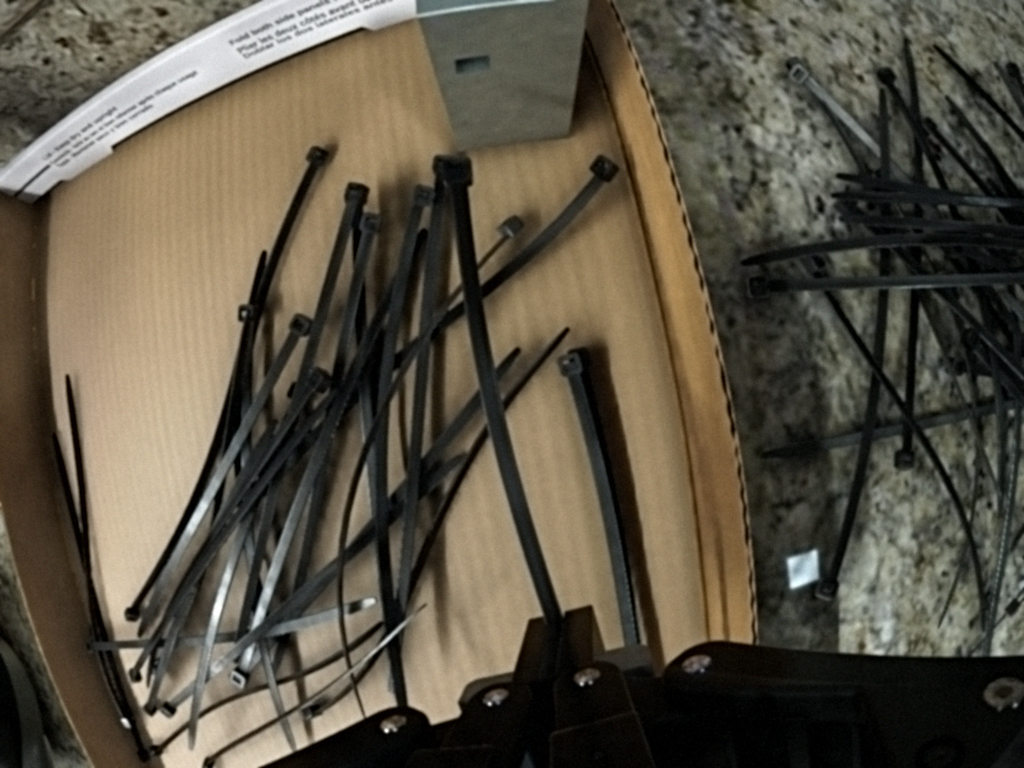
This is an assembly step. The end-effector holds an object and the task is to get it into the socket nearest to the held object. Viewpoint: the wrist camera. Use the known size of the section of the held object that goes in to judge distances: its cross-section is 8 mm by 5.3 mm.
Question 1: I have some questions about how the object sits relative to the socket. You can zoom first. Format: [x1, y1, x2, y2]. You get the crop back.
[310, 0, 650, 340]
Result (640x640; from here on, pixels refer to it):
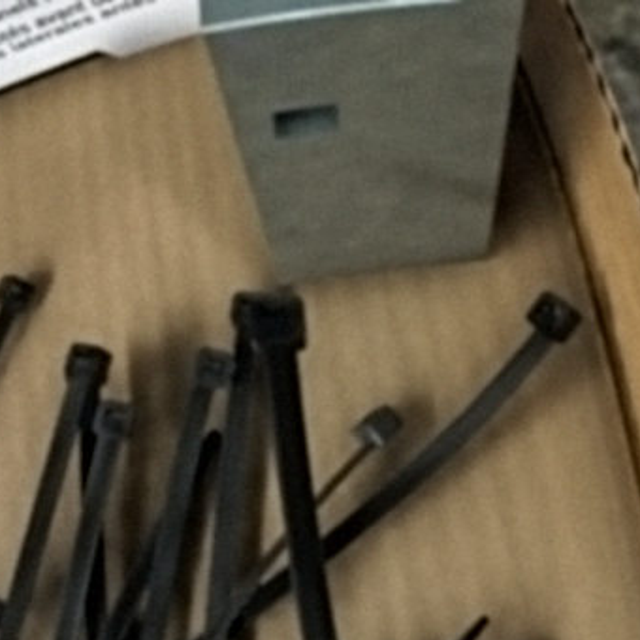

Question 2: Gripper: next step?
Tilt the object's tail end 8 degrees left, pivoting on its leading end. Move the object 7.3 mm right. Then guide it straight in.

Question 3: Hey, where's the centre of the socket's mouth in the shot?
[305, 121]

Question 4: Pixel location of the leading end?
[273, 300]

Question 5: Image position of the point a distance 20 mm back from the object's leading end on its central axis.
[309, 431]

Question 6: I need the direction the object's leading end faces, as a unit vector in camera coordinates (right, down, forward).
[-0.26, -0.96, 0.03]

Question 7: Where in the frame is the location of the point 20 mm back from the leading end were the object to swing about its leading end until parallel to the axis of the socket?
[288, 436]

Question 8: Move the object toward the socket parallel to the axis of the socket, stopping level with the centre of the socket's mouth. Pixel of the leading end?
[255, 127]
